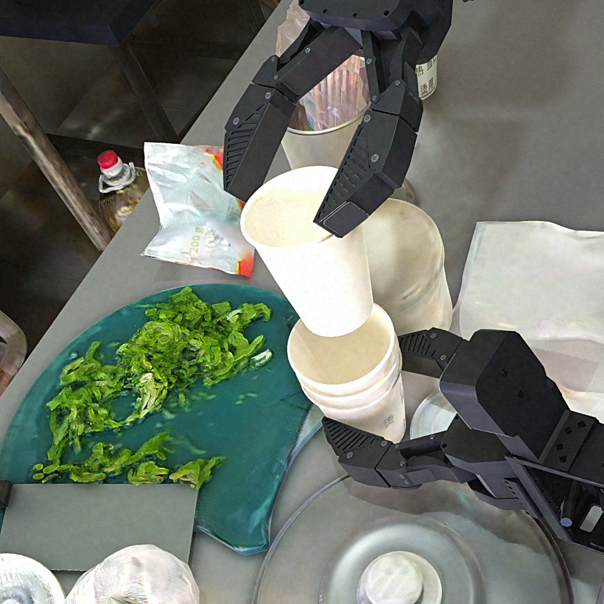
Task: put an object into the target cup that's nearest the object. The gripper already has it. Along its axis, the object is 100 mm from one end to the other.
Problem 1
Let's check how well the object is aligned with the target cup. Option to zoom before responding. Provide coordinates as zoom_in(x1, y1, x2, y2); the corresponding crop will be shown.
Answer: zoom_in(200, 120, 490, 410)
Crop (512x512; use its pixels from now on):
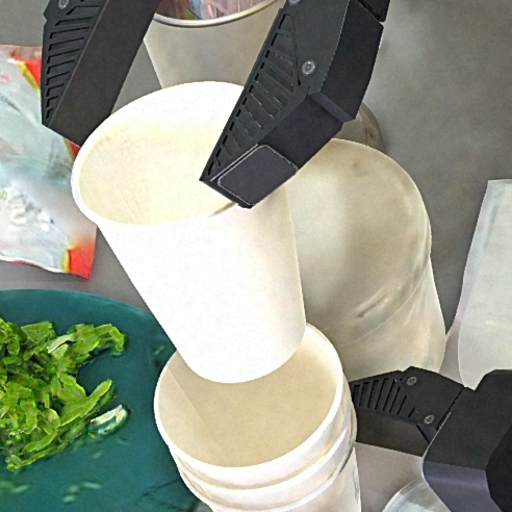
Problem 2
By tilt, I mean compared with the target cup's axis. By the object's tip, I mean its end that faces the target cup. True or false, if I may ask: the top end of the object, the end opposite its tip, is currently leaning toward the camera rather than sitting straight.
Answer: False
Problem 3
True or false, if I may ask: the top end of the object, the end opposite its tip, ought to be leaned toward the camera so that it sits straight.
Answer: True
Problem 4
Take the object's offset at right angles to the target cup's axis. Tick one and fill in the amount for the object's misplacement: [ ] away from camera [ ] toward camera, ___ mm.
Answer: Away from camera, 12.1 mm
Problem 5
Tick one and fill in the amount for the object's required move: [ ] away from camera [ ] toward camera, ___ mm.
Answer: Toward camera, 12.1 mm
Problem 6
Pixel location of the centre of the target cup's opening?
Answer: (246, 388)
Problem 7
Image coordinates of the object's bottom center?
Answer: (243, 334)
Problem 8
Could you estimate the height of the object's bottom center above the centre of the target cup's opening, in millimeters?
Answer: 18.8 mm
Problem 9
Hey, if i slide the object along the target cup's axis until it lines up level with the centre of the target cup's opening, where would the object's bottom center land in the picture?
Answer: (254, 360)
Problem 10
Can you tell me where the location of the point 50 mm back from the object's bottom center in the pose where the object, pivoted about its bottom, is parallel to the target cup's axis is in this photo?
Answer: (212, 258)
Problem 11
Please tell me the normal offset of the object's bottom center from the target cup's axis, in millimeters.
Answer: 14.2 mm
